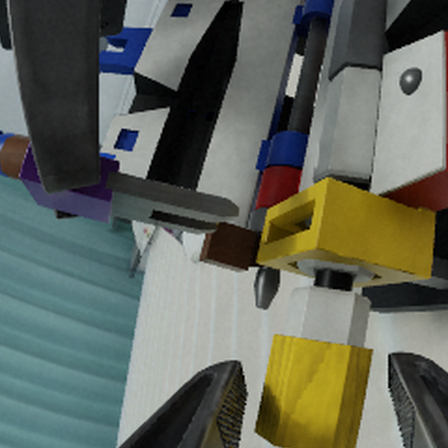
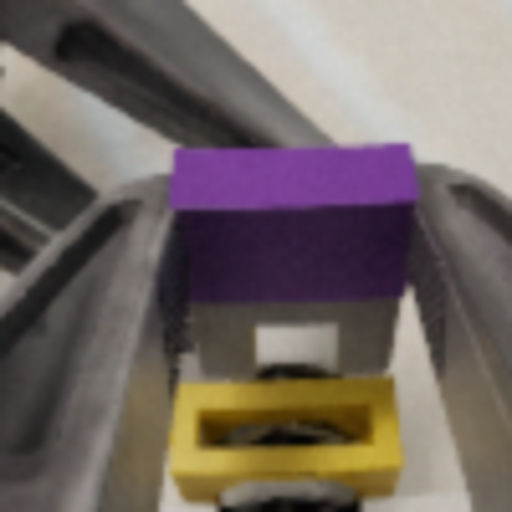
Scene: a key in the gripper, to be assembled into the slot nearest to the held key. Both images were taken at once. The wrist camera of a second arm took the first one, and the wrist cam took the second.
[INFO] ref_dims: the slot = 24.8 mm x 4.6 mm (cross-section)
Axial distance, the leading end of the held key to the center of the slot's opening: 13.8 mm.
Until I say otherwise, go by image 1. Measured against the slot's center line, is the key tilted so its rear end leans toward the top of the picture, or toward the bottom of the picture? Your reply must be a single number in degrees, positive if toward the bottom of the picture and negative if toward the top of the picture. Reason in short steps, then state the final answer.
Leading end at (225, 221)
30 mm back along its center line: (89, 189)
If it were straight, that would be at (93, 175)
The difference has a component of 14.5 px toward the bottom of the picture
At about 4.79 px/mm, that's 14.5 / 4.79 = 3.0 mm
Its rear end leans asin(3.0 / 30) = 6° that way, so its leading end points toward the top of the picture
Final answer: 6
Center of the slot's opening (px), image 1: (287, 224)
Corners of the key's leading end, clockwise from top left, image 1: (213, 224), (241, 204), (239, 218), (211, 234)
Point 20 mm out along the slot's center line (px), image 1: (204, 196)
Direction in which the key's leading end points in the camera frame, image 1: [0.90, 0.25, 0.35]
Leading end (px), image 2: (295, 373)
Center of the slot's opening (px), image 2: (285, 428)
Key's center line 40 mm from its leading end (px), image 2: (293, 191)
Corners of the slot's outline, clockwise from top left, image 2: (197, 409), (372, 404), (375, 443), (196, 449)
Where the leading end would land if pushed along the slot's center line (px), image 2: (296, 407)
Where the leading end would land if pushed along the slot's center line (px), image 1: (281, 239)
